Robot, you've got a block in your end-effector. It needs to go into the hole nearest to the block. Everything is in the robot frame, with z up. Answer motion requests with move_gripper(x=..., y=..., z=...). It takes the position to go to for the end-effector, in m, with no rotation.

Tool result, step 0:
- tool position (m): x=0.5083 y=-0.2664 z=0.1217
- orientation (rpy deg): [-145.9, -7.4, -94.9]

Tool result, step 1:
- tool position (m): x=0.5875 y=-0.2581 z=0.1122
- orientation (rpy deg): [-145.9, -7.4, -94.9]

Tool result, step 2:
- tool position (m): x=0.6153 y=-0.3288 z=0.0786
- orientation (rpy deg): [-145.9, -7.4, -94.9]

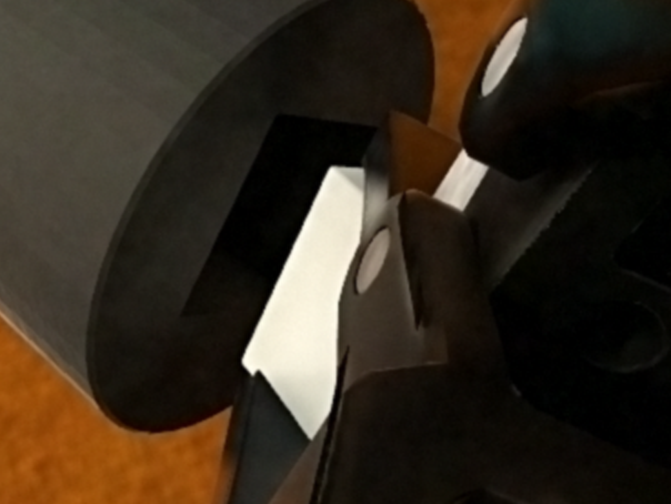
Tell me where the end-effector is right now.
x=0.6153 y=-0.3288 z=0.0786

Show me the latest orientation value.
[-145.9, -7.4, -94.9]

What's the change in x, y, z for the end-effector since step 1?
x=0.0278 y=-0.0707 z=-0.0336

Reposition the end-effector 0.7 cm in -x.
move_gripper(x=0.6083, y=-0.3288, z=0.0786)
